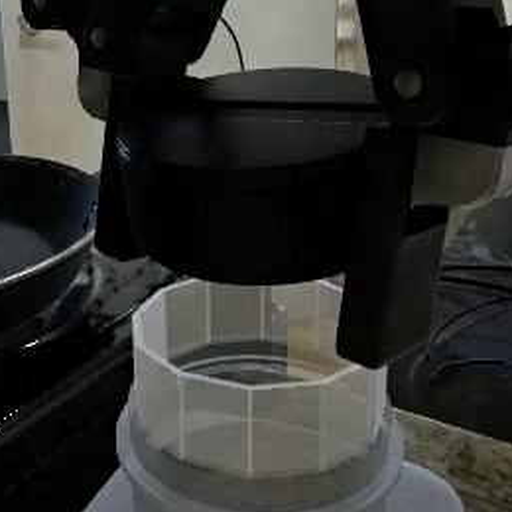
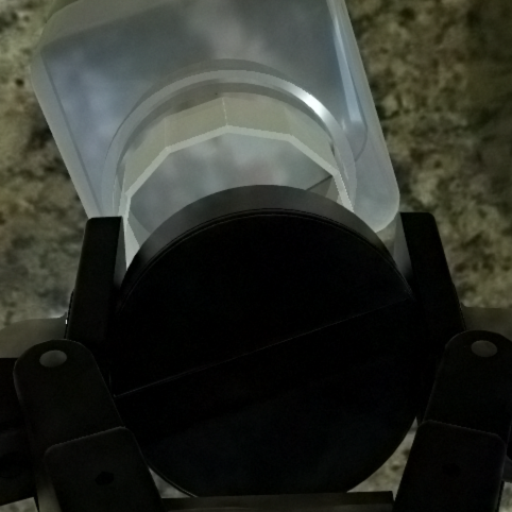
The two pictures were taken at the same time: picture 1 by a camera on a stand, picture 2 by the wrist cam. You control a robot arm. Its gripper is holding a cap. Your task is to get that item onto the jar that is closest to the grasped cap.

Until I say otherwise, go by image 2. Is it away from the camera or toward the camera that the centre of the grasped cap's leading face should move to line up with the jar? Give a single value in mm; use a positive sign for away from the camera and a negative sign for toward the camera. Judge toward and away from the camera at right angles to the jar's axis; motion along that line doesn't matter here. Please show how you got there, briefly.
Image 2: leading end at (262, 325), jar at (238, 239)
Image 1: leading end at (270, 210), jar at (257, 320)
Let g be the gap along the axis, d the offset away from image 2's camera, and s the offset to the right in image 2
s ≈ 2.1 mm
In image 2 it looks 16.0 mm out along the axis: 0.46 g + 0.89 d - 0.01 s = 16.0
In image 1 it looks 20.3 mm out along the axis: 0.89 g + 0.39 d + 0.22 s = 20.3
Solving: g = 18.6 mm, d = 8.4 mm
=> -8.4
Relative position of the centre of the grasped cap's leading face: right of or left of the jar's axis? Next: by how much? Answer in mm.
Right, 2.1 mm
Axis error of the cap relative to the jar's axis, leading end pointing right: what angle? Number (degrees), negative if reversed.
0
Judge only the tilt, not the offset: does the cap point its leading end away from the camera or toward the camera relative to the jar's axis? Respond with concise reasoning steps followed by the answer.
Leading end at (262, 325)
20 mm back along its center line: (270, 371)
If it were straight, that would be at (273, 389)
The difference has a component of 17.7 px toward the camera
At about 5.09 px/mm, that's 17.7 / 5.09 = 3.5 mm
Its rear end leans asin(3.5 / 20) = 10° that way, so its leading end points away from the camera
=> Away
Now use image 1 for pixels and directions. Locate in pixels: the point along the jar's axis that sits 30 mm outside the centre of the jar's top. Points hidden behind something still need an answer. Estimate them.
(257, 163)
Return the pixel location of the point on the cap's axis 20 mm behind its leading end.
(261, 111)
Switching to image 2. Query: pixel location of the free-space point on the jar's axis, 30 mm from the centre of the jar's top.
(249, 320)
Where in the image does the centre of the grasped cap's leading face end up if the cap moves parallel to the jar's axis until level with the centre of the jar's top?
(254, 274)
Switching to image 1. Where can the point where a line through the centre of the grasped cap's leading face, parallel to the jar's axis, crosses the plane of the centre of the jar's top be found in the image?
(269, 301)
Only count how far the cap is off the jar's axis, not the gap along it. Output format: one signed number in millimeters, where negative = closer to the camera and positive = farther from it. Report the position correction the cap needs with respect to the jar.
-8.4
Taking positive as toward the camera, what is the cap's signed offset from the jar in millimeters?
-8.4 mm
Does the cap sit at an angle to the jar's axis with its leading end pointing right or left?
Right
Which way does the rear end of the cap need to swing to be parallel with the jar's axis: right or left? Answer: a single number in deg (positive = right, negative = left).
5
